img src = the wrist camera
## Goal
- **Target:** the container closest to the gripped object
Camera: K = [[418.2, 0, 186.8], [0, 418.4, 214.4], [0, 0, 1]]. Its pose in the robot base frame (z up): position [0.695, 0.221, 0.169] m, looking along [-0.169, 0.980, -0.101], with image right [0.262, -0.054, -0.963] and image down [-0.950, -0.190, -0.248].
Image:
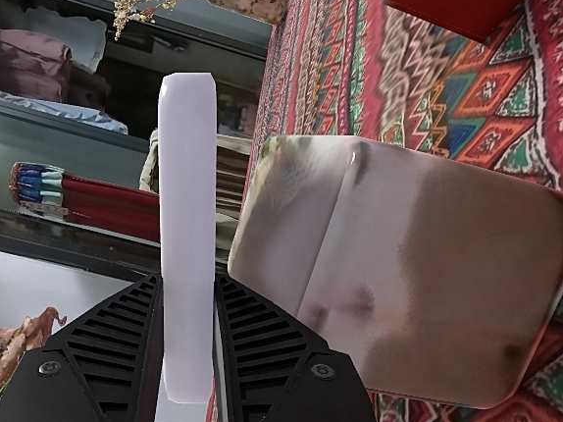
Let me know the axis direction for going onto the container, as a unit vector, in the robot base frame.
[0.00, 0.00, -1.00]
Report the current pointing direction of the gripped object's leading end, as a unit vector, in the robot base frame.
[0.27, -0.06, -0.96]
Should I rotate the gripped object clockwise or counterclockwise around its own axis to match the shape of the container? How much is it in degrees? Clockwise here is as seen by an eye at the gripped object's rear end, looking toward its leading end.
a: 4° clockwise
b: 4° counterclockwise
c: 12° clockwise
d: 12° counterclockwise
b
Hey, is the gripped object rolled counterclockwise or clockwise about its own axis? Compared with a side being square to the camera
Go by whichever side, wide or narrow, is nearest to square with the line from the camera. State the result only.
clockwise
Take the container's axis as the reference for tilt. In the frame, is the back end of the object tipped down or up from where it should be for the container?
down
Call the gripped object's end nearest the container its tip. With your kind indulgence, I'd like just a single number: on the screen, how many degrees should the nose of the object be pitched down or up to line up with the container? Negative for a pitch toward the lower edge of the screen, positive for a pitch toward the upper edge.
-15°
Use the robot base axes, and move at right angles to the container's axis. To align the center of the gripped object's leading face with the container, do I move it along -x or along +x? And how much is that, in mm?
-x, 13 mm
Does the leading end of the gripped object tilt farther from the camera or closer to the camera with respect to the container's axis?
closer
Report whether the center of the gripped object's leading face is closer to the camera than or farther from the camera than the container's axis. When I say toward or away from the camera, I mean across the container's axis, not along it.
closer
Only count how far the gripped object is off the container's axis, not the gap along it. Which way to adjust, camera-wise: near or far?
Far.
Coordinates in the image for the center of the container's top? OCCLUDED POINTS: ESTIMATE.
(269, 225)
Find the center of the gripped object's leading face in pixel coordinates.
(206, 186)
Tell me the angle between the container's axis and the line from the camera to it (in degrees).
73°
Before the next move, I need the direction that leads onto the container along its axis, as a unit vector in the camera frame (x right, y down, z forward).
[0.96, 0.25, 0.10]
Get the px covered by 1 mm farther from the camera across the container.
0.5
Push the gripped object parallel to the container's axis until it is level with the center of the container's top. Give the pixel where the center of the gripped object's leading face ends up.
(285, 207)
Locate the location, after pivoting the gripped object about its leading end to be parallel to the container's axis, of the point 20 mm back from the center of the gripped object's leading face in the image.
(168, 176)
